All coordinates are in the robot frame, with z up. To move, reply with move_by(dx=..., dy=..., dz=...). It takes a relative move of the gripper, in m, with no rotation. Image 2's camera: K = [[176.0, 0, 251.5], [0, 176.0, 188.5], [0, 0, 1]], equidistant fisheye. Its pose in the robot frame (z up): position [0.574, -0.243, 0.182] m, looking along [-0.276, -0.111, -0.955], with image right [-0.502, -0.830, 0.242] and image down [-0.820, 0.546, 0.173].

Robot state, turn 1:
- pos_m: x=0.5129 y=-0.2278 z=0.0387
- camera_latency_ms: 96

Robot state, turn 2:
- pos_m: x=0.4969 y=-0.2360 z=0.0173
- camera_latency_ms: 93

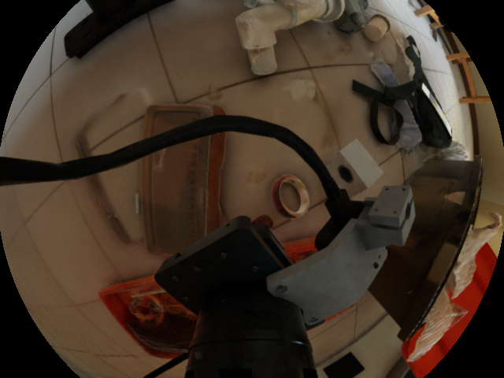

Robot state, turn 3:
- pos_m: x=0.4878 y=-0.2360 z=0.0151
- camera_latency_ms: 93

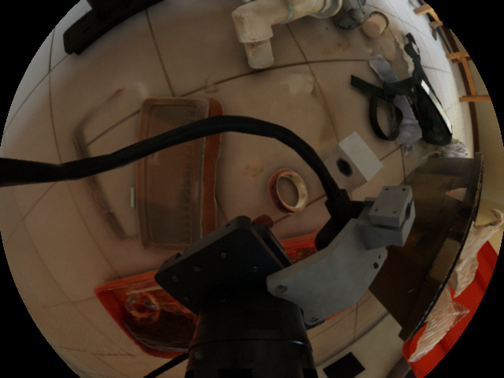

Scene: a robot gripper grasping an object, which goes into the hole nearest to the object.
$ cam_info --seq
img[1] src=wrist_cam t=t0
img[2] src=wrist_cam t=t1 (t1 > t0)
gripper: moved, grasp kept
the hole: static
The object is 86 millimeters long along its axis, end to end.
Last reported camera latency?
93 ms

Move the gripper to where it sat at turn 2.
move_by(dx=0.0091, dy=0.0000, dz=0.0022)

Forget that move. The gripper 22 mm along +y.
move_by(dx=0.0000, dy=0.0220, dz=0.0000)
